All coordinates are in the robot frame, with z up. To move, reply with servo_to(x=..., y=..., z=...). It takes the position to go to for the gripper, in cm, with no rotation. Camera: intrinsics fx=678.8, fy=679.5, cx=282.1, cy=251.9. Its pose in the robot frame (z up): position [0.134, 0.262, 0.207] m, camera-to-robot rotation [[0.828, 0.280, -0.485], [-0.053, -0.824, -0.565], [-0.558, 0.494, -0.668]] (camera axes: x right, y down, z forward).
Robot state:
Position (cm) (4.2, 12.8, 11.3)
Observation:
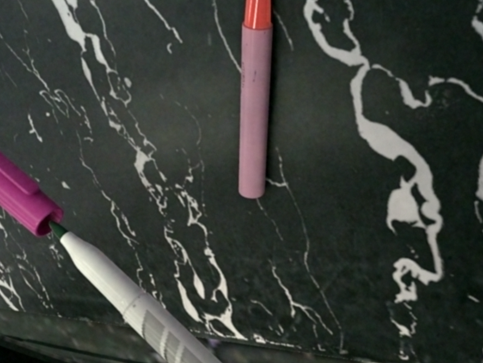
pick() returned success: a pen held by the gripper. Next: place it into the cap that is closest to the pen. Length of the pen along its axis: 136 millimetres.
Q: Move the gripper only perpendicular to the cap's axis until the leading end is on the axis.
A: servo_to(x=4.2, y=12.7, z=11.3)
